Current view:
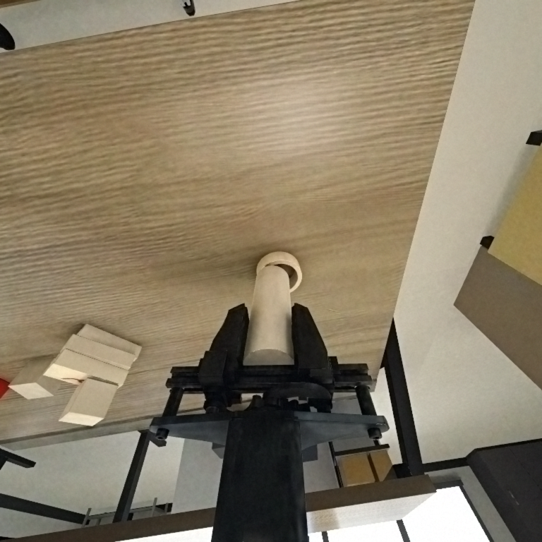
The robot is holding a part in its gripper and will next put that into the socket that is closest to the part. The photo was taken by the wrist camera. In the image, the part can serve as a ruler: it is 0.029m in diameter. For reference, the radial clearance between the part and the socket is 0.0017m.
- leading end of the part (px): (272, 279)
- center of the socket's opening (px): (279, 279)
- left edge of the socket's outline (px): (261, 282)
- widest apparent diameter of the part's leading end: 33 px
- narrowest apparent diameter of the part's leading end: 28 px
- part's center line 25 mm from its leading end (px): (271, 296)
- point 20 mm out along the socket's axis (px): (282, 293)
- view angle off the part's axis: 32 degrees
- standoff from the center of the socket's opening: 3.0 mm
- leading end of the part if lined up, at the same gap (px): (280, 281)
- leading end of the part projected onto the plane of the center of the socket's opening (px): (272, 277)
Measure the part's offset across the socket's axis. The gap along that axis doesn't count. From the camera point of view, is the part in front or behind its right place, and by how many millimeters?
In front, 2.9 mm
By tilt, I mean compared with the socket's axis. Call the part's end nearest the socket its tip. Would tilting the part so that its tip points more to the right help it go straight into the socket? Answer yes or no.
no
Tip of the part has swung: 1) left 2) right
2
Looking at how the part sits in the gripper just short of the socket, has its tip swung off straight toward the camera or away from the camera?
Its tip has swung 7° away from the camera.
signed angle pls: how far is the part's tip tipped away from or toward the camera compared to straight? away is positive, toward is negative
+7°
